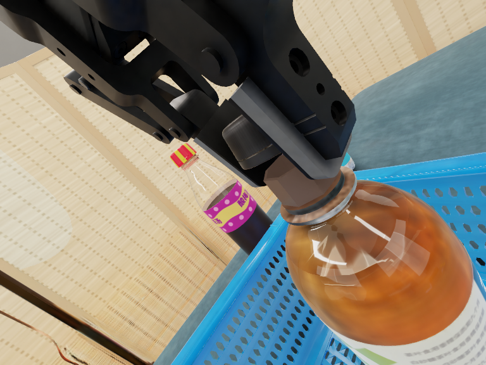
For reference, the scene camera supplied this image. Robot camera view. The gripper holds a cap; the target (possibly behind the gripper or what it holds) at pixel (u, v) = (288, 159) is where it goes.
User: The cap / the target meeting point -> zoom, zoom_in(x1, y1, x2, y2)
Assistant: zoom_in(220, 60, 360, 200)
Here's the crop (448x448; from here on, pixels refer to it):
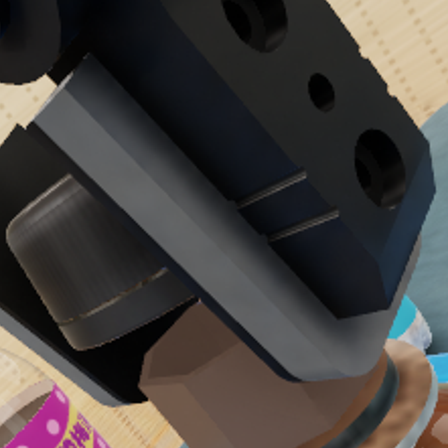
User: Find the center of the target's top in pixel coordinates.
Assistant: [218, 319]
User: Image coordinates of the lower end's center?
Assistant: [178, 280]
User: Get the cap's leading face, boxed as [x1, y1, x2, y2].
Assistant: [73, 209, 297, 351]
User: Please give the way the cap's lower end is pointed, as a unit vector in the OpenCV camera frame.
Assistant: [0.55, 0.81, 0.20]
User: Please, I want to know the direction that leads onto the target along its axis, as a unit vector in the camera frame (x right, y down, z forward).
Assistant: [0.64, 0.73, 0.25]
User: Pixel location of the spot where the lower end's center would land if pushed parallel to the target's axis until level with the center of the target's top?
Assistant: [208, 319]
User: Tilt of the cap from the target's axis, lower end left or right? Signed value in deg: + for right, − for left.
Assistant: -6
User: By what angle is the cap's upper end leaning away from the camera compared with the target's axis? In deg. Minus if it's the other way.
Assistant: 4
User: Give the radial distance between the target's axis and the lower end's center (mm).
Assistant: 3
